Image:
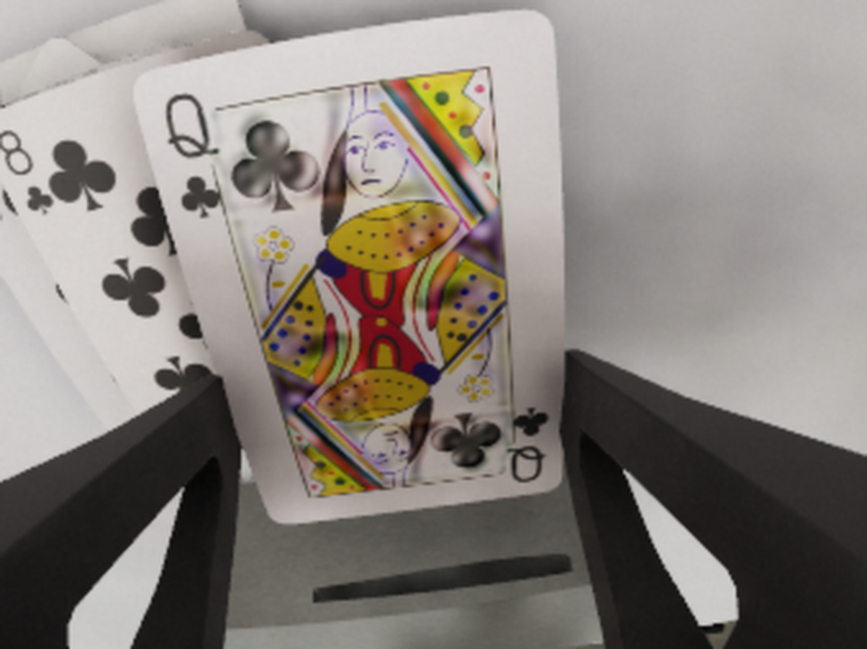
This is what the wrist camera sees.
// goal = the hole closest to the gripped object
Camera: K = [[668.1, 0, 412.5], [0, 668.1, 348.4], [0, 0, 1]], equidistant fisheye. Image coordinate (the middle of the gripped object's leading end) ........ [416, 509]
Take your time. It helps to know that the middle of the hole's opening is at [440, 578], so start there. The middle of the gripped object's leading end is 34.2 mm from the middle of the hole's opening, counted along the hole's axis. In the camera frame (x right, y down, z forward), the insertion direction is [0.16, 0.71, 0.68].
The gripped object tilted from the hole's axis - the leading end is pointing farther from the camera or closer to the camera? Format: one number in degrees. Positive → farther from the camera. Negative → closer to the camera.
-9
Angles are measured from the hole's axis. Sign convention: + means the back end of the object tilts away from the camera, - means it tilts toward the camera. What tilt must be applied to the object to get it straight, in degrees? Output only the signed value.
-9
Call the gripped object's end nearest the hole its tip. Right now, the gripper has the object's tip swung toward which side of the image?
Left
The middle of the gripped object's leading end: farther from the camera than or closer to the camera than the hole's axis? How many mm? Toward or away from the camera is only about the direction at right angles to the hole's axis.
2.1 mm closer
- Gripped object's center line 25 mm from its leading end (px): [396, 406]
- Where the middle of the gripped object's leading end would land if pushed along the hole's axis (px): [440, 587]
